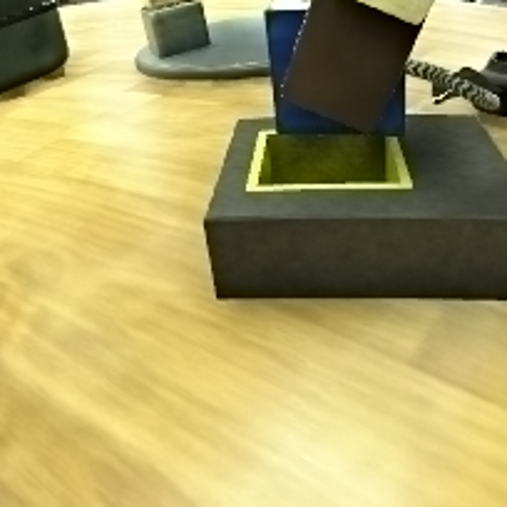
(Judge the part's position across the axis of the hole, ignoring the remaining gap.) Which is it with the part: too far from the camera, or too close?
Too far from the camera, 7.7 mm.

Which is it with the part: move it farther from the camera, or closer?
Move it closer to the camera, 7.7 mm.

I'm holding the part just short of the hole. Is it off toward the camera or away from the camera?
It's off away from the camera.

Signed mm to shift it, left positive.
4.1 mm

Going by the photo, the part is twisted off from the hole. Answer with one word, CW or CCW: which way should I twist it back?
CCW

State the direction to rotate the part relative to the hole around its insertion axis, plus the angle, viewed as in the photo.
counterclockwise, 4°
